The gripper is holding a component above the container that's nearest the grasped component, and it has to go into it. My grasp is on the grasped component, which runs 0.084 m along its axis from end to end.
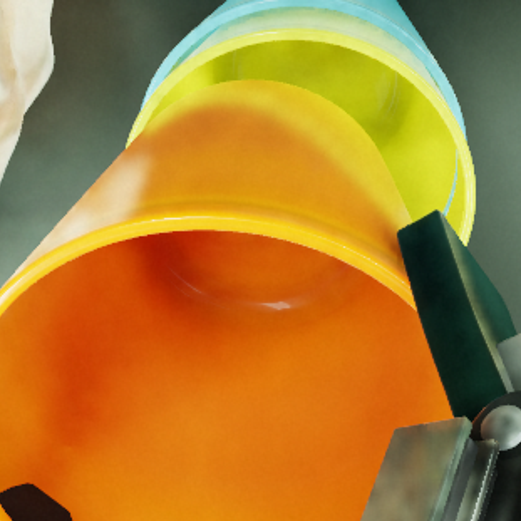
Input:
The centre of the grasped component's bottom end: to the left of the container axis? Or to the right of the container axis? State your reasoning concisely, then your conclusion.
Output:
Leading end at (258, 202), container at (296, 206)
Gap along the axis ≈ 5.7 mm
Pushed straight in, it lands at (260, 190)
Its miss has a component of 37.7 px to the left
Scale that way ≈ 4.59 px/mm
Offset = 37.7 / 4.59 = 8.2 mm
Final answer: Left

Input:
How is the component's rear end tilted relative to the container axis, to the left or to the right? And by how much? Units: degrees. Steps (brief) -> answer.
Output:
Leading end at (258, 202)
50 mm back along its center line: (239, 330)
If it were straight, that would be at (231, 331)
The difference has a component of 6.9 px to the right
At about 5.84 px/mm, that's 6.9 / 5.84 = 1.2 mm
Its rear end leans asin(1.2 / 50) = 1° that way, so its leading end points to the left
Final answer: Right, 1°

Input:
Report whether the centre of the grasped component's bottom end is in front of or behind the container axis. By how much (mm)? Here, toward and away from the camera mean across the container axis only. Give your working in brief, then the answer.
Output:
Leading end at (258, 202), container at (296, 206)
Gap along the axis ≈ 5.7 mm
Pushed straight in, it lands at (260, 190)
Its miss has a component of 9.8 px toward the viewer
Scale that way ≈ 4.14 px/mm
Offset = 9.8 / 4.14 = 2.4 mm
Final answer: In front, 2.4 mm

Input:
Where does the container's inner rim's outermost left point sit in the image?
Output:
(129, 177)

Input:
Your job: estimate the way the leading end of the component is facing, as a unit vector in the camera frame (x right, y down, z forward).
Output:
[0.04, -0.55, 0.84]

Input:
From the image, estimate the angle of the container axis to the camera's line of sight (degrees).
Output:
27°

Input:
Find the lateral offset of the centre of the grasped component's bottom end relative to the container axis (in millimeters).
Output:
8.5 mm
